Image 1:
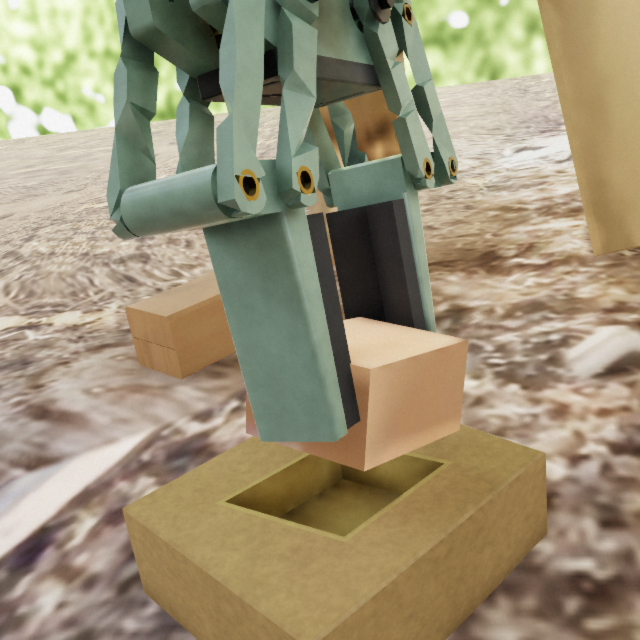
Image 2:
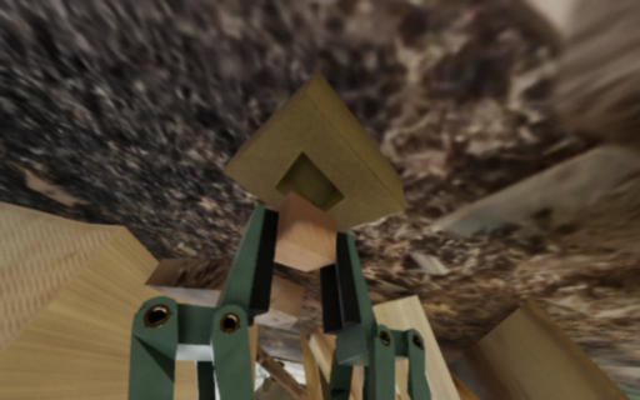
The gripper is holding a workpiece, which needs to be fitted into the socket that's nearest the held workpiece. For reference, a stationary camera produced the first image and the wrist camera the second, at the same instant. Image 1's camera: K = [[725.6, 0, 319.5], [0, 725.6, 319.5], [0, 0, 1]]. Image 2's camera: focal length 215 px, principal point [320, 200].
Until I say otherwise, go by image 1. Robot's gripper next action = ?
Tilt the workpiece's rear end 9.7° left and 4.8° closer to the camera, pivoting on its leading end. Shift the workpiece 7 mm left and 2 mm farther from the camera. Then guide it straight in.
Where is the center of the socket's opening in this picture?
[335, 482]
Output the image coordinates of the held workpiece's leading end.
[354, 431]
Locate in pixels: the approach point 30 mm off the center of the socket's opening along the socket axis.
[321, 386]
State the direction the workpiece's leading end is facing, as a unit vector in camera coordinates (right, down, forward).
[-0.04, 0.96, 0.27]
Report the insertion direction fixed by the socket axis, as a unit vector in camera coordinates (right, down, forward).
[0.13, 0.93, 0.36]
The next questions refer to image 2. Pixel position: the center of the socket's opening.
[309, 191]
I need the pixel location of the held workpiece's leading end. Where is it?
[302, 217]
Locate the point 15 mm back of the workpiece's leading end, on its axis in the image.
[299, 240]
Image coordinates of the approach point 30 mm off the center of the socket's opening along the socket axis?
[298, 230]
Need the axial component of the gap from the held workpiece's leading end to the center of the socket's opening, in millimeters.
16
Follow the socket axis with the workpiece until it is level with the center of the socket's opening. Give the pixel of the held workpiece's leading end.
[308, 198]
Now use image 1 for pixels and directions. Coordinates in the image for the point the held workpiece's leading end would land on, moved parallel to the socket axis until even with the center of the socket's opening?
[361, 482]
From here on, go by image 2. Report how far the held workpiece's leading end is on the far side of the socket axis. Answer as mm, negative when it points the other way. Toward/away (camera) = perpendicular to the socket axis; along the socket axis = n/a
7
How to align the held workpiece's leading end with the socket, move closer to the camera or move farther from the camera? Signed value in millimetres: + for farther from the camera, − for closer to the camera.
-7
